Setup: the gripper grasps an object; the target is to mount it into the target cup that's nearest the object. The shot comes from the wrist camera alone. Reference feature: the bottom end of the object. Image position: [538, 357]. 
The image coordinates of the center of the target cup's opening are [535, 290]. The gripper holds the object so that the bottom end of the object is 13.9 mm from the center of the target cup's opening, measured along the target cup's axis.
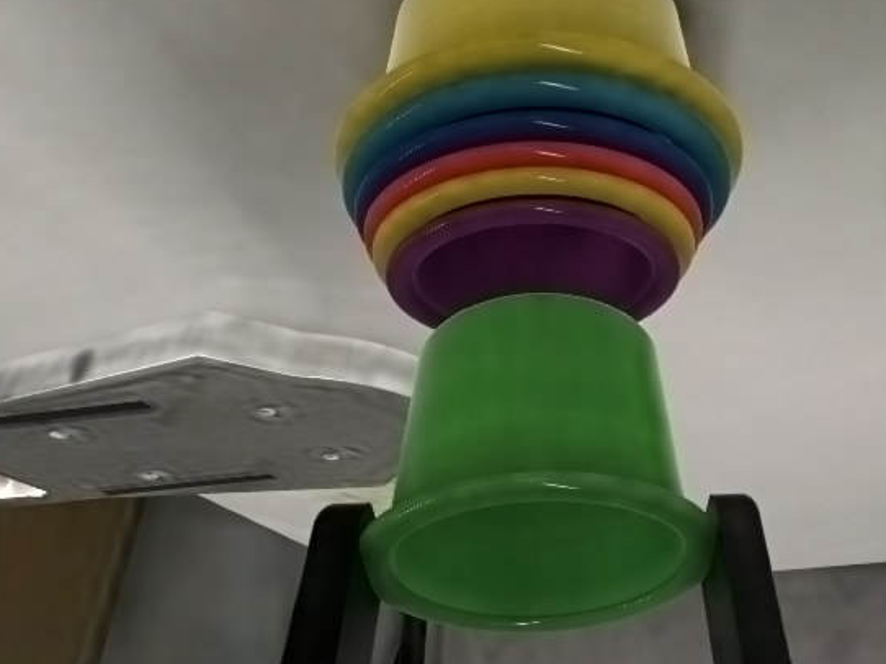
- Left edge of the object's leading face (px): [424, 360]
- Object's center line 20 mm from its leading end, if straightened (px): [540, 471]
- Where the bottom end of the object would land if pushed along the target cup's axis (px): [537, 289]
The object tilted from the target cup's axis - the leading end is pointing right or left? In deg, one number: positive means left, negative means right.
0
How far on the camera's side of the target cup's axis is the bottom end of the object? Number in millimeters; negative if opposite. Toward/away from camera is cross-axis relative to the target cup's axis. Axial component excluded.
0.2
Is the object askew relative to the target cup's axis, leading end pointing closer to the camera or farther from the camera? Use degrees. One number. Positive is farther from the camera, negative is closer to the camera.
11
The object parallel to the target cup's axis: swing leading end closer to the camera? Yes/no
Yes
